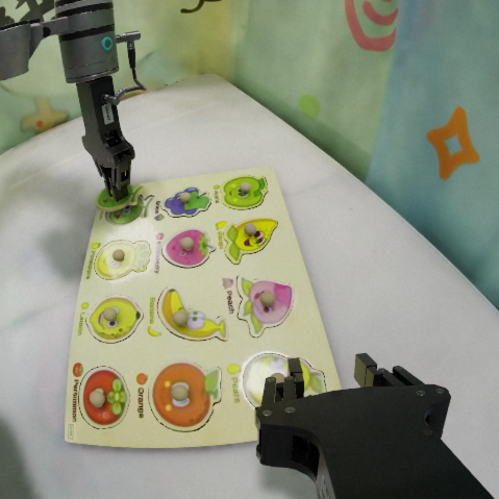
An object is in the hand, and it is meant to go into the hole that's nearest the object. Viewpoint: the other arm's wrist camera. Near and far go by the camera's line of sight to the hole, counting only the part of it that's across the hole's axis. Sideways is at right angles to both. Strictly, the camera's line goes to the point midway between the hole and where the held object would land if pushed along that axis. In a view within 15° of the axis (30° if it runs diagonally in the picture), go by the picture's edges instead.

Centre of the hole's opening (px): (129, 207)
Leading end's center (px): (120, 196)
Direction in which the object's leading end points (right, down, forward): [0.00, 0.78, 0.62]
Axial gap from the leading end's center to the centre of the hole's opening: 6 mm
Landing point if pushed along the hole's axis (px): (121, 200)

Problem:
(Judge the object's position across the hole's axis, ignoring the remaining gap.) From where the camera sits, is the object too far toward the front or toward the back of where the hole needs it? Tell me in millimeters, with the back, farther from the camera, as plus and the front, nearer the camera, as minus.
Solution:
+18 mm

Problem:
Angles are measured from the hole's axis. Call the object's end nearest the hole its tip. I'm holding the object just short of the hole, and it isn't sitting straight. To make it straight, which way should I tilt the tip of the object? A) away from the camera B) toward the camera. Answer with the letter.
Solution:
A

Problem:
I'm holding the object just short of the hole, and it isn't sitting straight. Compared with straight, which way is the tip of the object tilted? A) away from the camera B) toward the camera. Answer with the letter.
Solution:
B

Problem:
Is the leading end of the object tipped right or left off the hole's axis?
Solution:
Left
